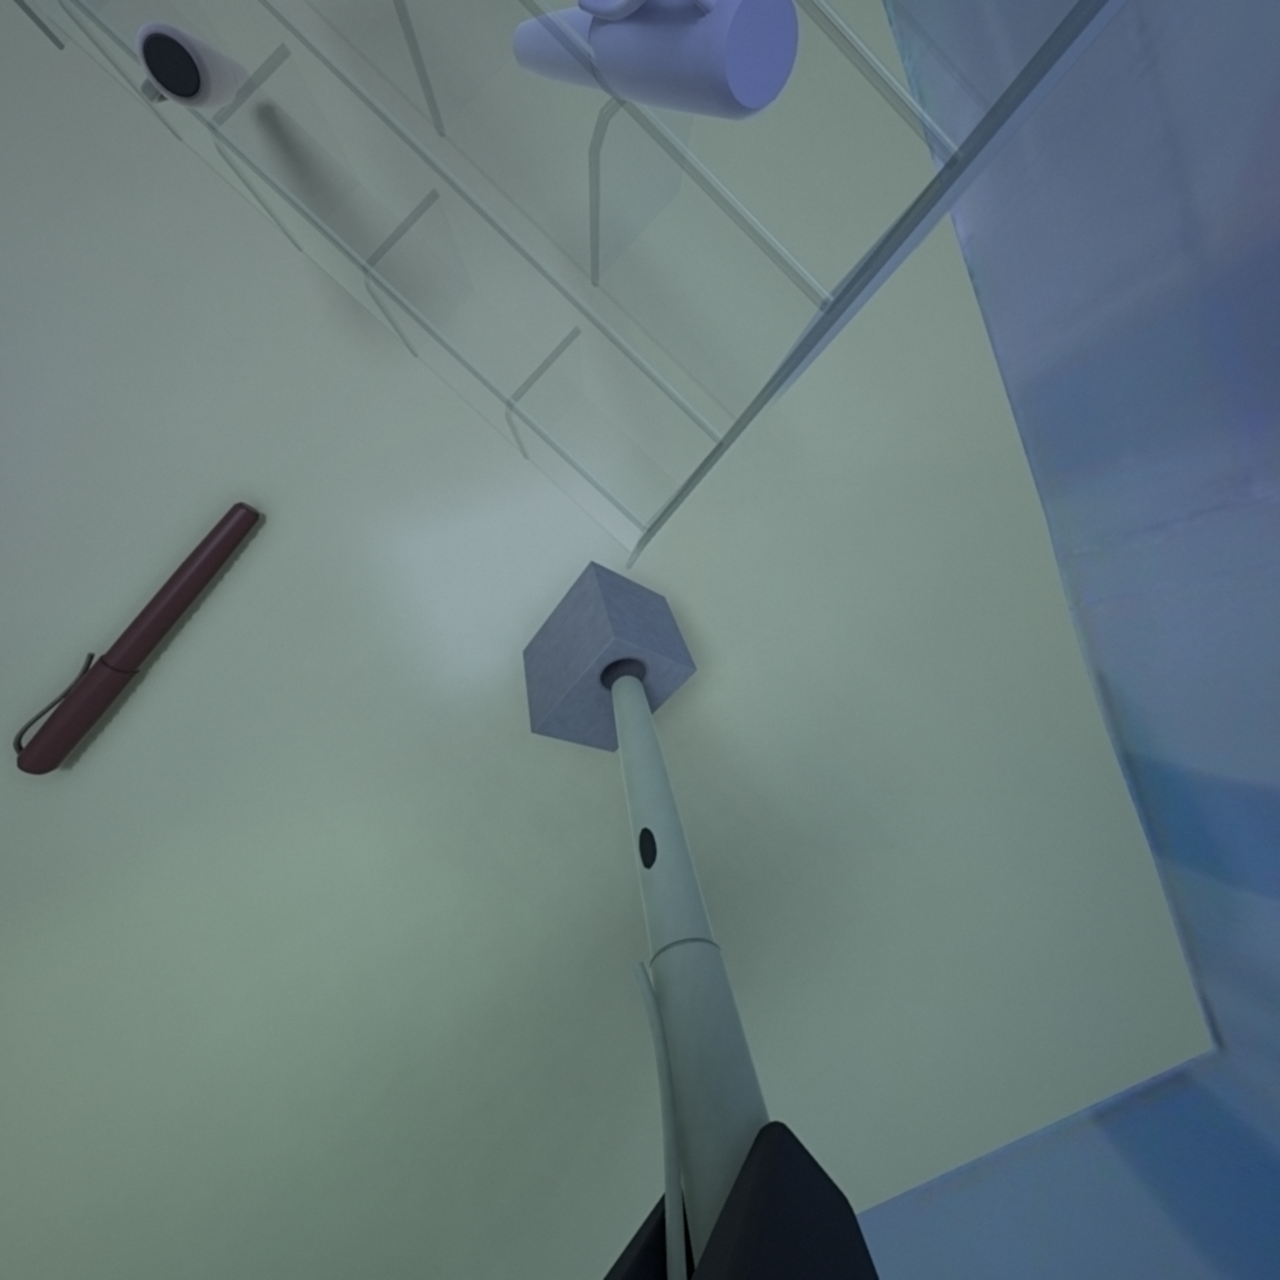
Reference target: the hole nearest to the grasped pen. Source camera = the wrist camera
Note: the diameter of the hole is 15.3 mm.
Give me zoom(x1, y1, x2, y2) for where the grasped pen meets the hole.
zoom(550, 580, 730, 760)
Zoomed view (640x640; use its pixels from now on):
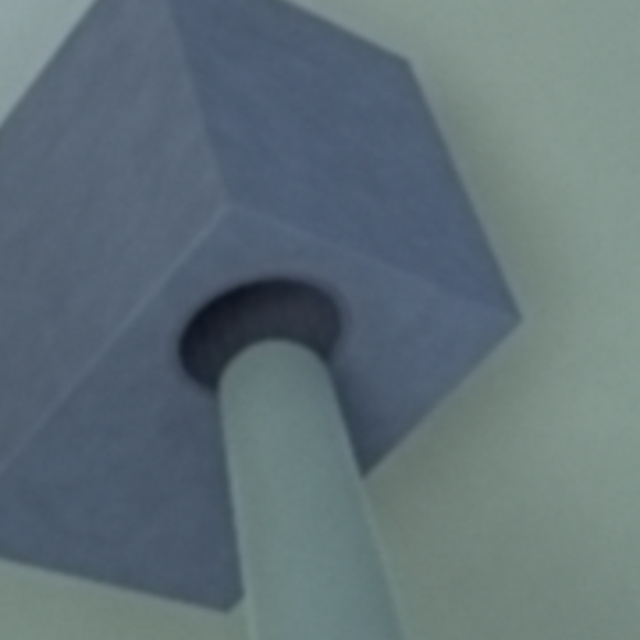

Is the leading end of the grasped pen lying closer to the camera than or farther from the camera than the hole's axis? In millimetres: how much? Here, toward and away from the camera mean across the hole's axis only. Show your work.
Leading end at x=271, y=374, hole at x=260, y=338
Gap along the axis ≈ 2.7 mm
Pushed straight in, it lands at x=265, y=352
Its miss has a component of 14.9 px farther from the camera
Scale that way ≈ 7.15 px/mm
Offset = 14.9 / 7.15 = 2.1 mm
=> Farther, 2.1 mm

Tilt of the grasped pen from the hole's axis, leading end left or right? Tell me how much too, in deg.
Right, 3°

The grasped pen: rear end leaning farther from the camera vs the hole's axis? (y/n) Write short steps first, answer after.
If it were straight, the grasped pen would be seen about 50° from end-on
It's seen about 37° from end-on
Its rear end leans 50 - 37 = 13° closer to the camera, so its leading end points farther from the camera
=> No

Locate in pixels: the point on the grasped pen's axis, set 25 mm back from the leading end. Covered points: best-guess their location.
x=310, y=559

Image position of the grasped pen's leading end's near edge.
x=260, y=333

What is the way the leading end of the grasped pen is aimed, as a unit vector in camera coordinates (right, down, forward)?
[-0.15, -0.51, 0.85]

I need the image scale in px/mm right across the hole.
10.9

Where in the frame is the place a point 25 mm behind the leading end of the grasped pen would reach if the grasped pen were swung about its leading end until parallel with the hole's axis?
x=338, y=600

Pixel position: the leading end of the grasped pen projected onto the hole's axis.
x=267, y=360

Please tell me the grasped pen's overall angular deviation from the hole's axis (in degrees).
13°
